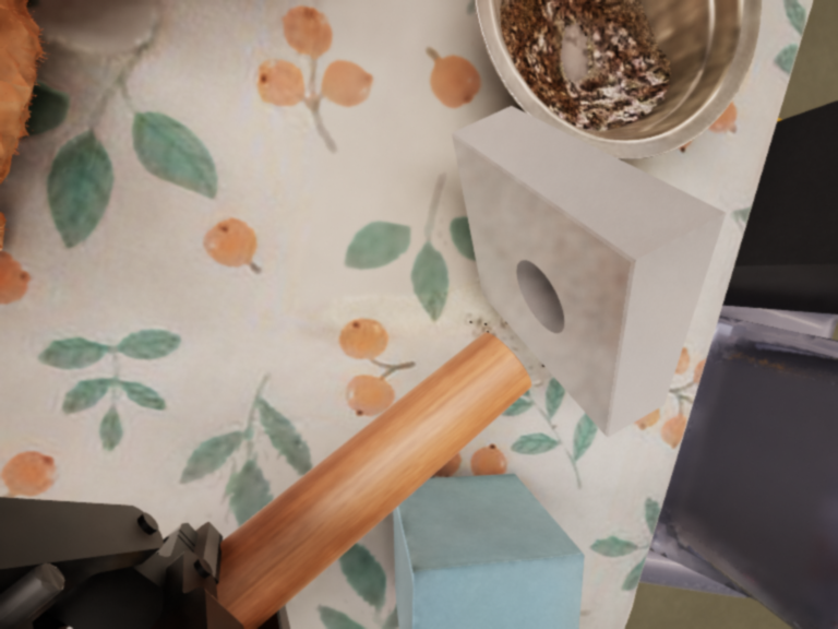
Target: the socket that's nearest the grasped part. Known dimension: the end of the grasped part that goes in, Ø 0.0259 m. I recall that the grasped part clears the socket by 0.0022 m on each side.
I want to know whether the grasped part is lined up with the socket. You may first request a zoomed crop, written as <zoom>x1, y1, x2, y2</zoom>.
<zoom>290, 110, 770, 590</zoom>
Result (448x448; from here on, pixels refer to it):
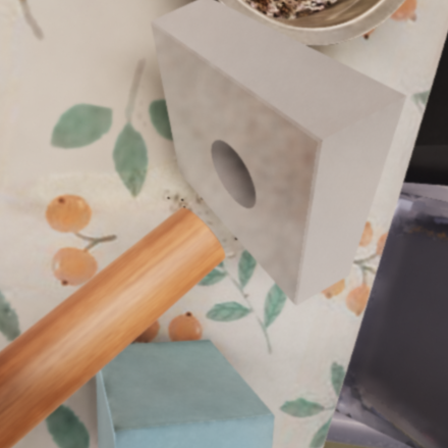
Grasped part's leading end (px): (202, 232)
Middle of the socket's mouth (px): (232, 174)
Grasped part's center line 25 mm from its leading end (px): (151, 274)
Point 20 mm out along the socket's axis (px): (188, 197)
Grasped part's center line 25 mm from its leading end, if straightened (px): (144, 263)
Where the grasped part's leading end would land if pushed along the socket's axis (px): (252, 205)
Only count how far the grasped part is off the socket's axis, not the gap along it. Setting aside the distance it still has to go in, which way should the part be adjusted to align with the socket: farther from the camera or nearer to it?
Farther
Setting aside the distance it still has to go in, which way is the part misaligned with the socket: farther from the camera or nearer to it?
Nearer
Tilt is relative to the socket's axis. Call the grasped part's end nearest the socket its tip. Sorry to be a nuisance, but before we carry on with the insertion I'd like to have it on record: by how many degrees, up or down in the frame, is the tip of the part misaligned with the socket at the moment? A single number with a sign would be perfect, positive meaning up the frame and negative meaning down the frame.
+11°
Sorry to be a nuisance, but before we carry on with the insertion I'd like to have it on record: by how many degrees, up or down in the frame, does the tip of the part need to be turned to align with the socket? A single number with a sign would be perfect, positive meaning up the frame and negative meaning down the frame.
-11°
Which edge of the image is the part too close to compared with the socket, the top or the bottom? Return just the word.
bottom
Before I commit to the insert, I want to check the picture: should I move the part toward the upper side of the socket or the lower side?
Move it toward the upper side in the picture.
